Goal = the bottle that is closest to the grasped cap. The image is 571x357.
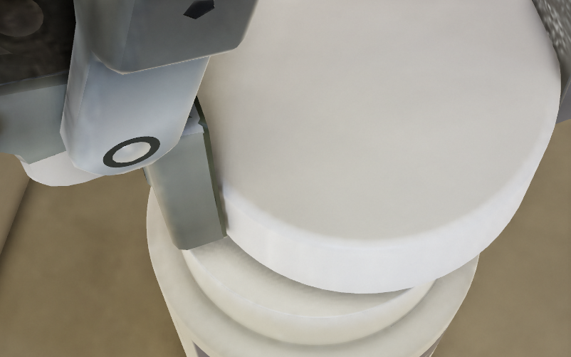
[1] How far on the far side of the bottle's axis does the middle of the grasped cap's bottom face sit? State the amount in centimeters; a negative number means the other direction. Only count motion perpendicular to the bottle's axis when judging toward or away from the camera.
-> 0.50

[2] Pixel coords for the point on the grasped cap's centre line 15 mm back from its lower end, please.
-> (362, 80)

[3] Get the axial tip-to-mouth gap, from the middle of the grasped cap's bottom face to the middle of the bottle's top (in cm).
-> 0.43 cm

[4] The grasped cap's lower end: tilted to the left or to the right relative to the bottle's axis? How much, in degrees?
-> Right, 1°

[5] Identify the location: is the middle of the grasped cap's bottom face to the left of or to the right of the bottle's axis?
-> Right

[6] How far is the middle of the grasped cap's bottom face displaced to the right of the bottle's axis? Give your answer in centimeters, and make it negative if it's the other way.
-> 0.51

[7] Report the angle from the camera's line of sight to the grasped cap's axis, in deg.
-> 23°

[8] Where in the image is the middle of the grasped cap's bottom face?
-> (358, 129)

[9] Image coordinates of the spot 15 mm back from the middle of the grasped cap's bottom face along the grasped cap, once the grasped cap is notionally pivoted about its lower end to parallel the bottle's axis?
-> (364, 83)

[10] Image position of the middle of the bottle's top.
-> (315, 171)

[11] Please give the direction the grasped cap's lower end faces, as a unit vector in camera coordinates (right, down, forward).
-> [0.15, 0.28, 0.95]

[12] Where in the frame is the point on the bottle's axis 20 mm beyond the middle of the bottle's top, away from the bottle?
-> (318, 116)

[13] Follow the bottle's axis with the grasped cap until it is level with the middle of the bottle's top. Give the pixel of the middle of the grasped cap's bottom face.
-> (356, 140)

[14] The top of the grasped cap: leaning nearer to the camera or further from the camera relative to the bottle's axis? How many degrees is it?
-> Further, 1°
